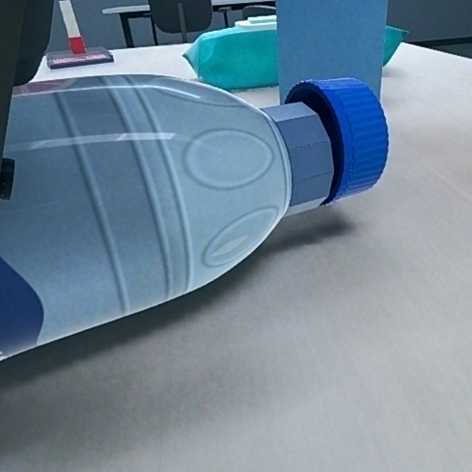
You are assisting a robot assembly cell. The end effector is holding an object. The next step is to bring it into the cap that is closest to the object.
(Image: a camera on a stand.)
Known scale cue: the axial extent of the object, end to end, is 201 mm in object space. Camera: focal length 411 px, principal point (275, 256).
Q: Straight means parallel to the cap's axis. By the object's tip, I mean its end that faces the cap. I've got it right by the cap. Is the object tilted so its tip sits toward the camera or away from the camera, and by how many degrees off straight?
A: Tip away from the camera, 3°

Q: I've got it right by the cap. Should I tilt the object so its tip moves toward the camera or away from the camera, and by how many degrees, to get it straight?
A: Tip toward the camera, 3°

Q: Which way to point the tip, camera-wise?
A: Toward the camera.

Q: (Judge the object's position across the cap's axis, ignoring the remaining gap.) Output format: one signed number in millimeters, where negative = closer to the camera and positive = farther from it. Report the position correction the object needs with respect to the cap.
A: -1.0

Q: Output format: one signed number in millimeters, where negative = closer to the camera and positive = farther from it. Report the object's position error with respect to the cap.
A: 1.0

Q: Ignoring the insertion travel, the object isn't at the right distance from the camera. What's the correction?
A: Bring it closer to the camera.

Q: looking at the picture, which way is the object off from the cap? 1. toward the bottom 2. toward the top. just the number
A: 1

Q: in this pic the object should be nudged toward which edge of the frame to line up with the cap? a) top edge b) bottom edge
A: a

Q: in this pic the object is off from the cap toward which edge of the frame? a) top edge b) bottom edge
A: b
